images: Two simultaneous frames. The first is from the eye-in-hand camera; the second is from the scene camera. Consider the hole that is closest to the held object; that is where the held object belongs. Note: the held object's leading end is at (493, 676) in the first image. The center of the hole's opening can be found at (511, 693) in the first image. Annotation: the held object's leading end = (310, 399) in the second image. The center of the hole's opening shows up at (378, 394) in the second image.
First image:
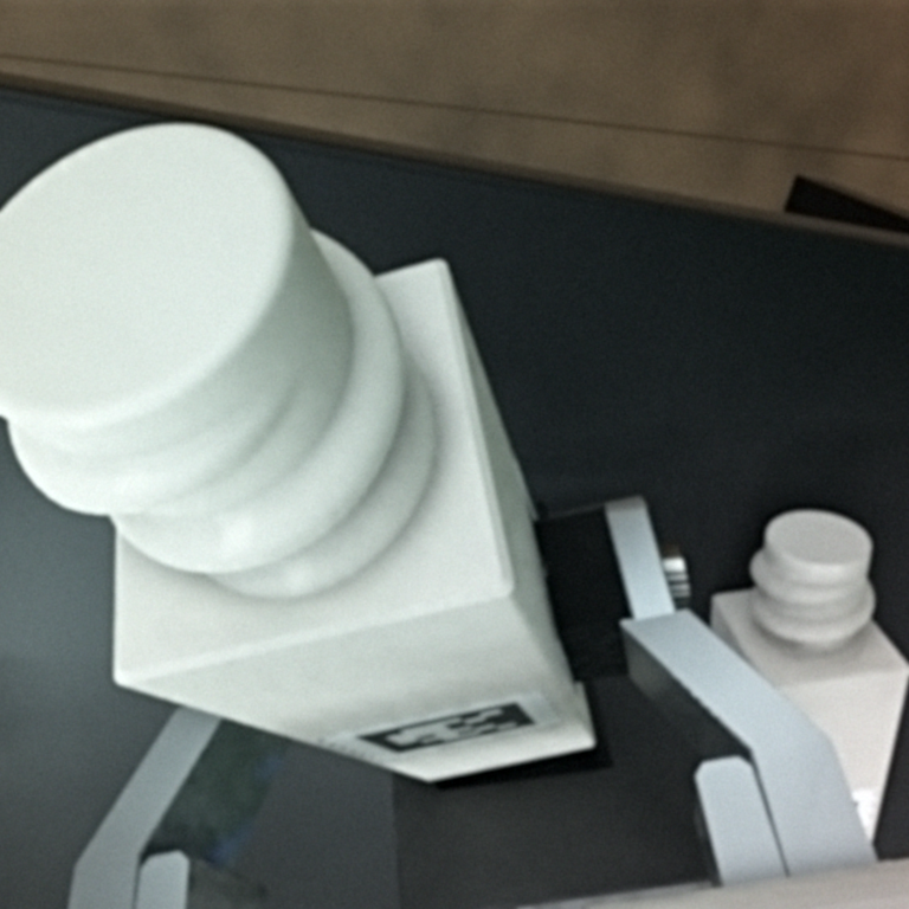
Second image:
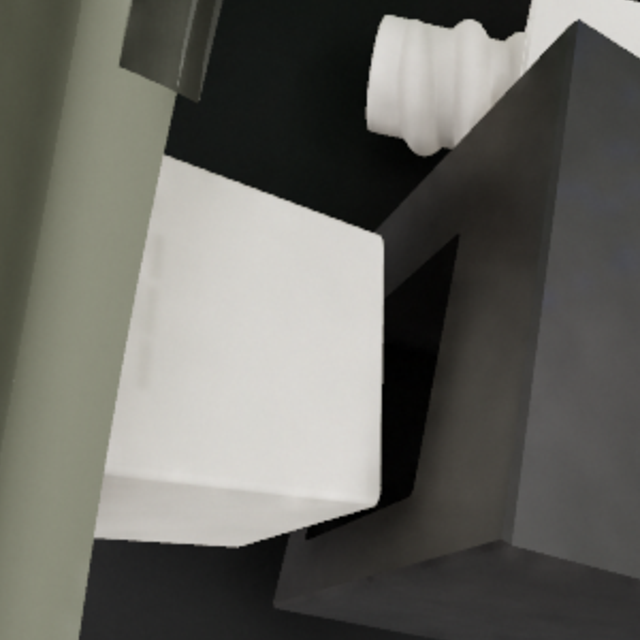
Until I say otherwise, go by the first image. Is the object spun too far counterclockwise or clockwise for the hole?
Counterclockwise
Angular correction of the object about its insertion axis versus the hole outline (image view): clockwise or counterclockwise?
clockwise
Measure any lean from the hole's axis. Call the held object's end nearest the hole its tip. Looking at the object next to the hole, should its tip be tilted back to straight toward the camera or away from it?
Its tip should be tilted back toward the camera.
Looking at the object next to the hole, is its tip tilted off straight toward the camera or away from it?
Its tip is tilted off away from the camera.
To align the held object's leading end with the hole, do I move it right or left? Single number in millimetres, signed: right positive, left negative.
3
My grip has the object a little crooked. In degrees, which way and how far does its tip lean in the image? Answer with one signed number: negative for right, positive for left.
-9°
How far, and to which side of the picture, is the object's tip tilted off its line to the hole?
9° to the right
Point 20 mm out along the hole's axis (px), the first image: (511, 649)
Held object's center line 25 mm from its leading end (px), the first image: (468, 648)
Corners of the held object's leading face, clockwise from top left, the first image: (402, 615), (556, 579), (596, 745), (426, 781)
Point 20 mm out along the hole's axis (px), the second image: (219, 341)
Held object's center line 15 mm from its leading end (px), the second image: (186, 373)
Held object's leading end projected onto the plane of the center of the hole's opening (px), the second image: (371, 418)
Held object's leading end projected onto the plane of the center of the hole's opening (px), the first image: (494, 693)
